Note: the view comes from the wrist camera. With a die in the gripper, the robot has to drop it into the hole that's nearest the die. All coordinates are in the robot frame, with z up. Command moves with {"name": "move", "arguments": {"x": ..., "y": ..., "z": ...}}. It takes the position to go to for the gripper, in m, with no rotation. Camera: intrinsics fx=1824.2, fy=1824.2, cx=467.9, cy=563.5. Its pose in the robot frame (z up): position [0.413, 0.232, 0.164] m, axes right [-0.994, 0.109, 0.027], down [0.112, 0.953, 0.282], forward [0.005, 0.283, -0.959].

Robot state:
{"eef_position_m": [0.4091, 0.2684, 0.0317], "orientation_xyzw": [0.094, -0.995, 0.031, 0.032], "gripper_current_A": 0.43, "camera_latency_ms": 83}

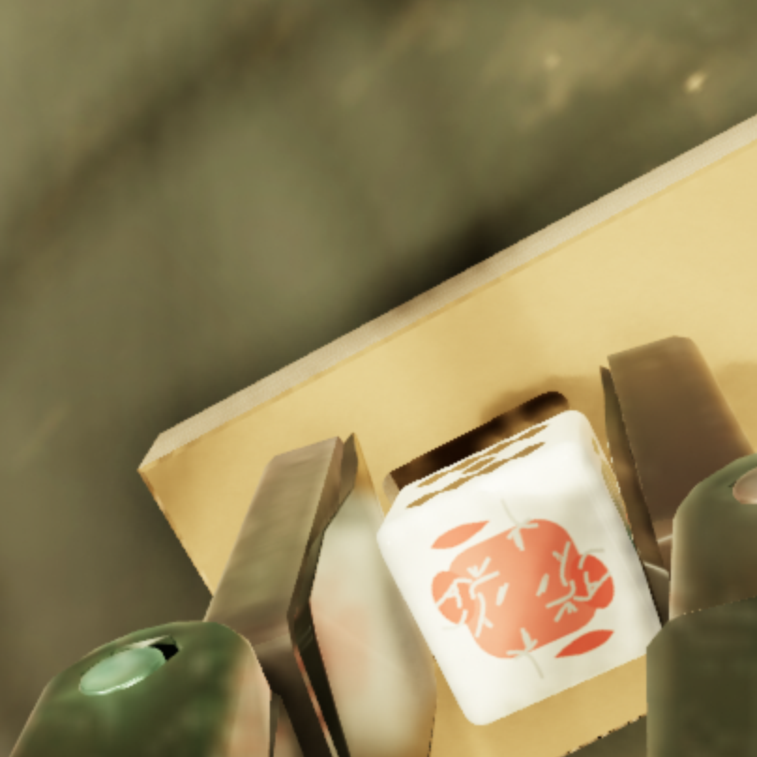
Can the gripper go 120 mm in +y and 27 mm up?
{"name": "move", "arguments": {"x": 0.4091, "y": 0.3884, "z": 0.0587}}
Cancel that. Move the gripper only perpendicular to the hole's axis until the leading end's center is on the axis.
{"name": "move", "arguments": {"x": 0.4099, "y": 0.2709, "z": 0.0317}}
